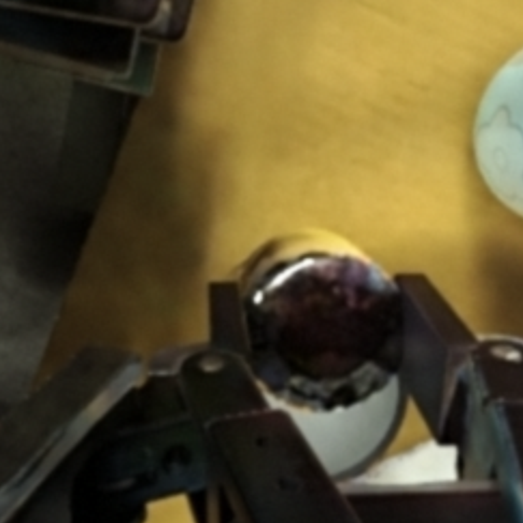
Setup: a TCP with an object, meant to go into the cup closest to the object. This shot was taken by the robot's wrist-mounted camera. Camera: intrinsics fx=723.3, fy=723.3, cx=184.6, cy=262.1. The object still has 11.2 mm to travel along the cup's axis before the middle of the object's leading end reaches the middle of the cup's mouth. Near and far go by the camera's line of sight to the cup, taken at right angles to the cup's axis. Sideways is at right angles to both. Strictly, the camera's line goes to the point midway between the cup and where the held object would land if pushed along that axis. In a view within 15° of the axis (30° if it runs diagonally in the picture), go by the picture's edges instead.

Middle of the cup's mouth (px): [305, 394]
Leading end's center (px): [305, 300]
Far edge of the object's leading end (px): [331, 363]
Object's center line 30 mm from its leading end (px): [324, 335]
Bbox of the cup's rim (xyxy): [214, 306, 397, 477]
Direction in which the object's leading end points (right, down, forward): [0.03, -0.21, 0.98]
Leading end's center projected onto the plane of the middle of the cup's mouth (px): [300, 289]
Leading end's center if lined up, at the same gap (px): [310, 409]
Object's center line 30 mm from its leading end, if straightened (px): [323, 334]
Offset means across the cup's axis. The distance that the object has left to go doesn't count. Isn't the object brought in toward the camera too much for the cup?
Yes
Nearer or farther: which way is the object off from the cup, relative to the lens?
Nearer
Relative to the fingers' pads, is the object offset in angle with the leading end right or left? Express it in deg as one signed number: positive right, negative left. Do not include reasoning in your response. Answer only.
1
